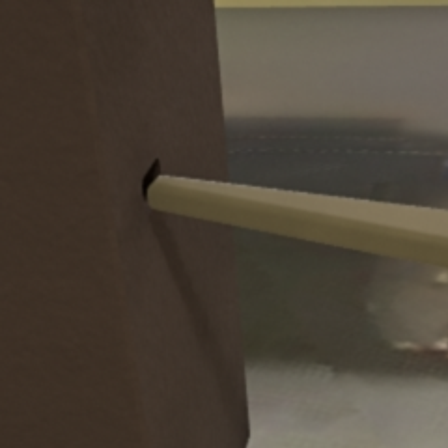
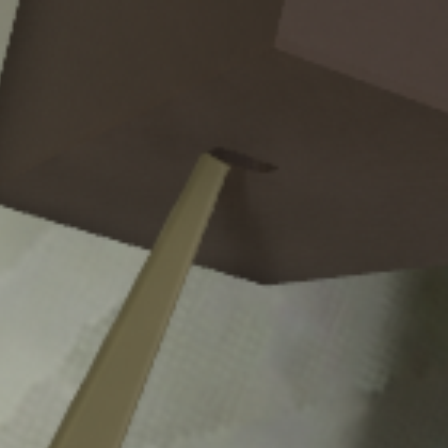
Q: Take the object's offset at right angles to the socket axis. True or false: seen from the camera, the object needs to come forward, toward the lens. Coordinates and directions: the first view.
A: False
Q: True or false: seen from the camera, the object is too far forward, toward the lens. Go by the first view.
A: True
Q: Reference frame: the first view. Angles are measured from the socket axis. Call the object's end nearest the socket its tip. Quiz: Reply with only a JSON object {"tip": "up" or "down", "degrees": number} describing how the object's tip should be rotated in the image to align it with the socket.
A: {"tip": "down", "degrees": 8}
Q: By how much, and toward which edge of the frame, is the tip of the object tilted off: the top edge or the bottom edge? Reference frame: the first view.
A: 8° toward the top edge
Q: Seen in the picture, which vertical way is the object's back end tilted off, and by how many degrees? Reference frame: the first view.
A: Down, 8°
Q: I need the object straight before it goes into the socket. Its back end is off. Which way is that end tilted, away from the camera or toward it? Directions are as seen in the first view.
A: Toward the camera.
